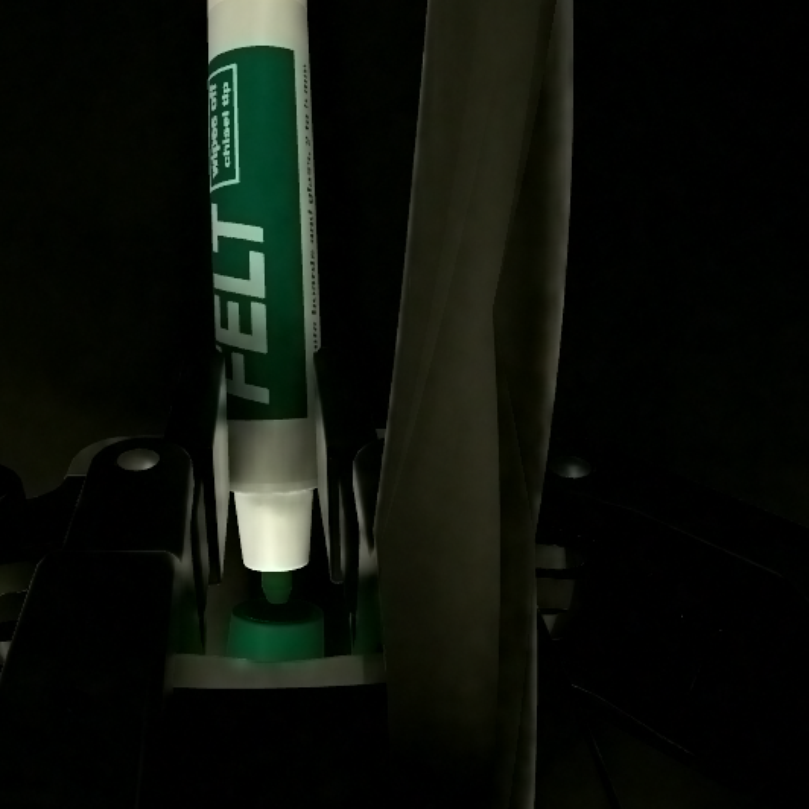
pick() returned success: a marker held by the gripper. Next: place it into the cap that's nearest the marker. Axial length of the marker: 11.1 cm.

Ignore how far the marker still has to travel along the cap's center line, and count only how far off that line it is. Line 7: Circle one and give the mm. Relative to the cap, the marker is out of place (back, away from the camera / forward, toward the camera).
Forward, toward the camera, 2.0 mm
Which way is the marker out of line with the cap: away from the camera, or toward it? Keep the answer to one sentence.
It is out of line toward the camera.
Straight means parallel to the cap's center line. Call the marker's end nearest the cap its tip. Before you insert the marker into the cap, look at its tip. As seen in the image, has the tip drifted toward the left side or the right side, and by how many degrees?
The right side, 5 degrees
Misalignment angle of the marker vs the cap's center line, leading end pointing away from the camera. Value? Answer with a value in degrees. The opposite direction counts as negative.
1
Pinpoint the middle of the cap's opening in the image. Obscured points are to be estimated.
(278, 610)
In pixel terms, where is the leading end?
(277, 602)
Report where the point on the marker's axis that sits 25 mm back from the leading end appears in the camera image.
(272, 461)
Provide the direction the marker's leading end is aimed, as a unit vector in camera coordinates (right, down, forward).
[0.04, 0.99, -0.15]
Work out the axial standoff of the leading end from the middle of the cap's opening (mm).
2.1
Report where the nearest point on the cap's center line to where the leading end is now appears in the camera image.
(278, 598)
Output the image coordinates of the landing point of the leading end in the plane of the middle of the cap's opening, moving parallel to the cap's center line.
(277, 613)
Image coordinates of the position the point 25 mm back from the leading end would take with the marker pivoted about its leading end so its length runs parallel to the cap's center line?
(284, 460)
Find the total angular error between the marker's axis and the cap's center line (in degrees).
5
